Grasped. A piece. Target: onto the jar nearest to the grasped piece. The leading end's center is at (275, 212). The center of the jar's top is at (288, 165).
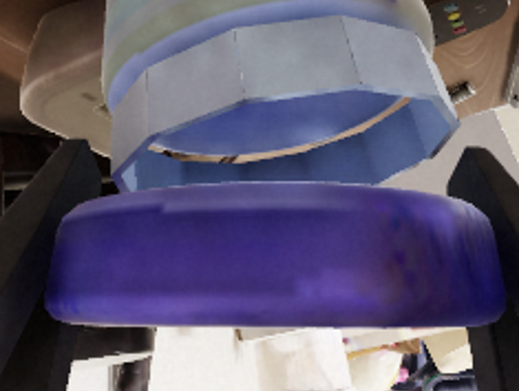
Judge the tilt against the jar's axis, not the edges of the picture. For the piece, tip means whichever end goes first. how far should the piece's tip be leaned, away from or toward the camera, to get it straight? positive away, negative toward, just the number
+6°
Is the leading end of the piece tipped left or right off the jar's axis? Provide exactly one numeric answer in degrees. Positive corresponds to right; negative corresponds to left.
10
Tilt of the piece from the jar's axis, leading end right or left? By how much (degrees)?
right, 10°
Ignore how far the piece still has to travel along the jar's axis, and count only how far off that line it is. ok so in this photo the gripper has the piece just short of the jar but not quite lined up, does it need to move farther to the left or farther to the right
farther to the right
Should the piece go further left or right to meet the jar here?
right
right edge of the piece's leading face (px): (476, 214)
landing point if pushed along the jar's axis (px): (268, 169)
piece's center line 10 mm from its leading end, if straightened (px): (287, 289)
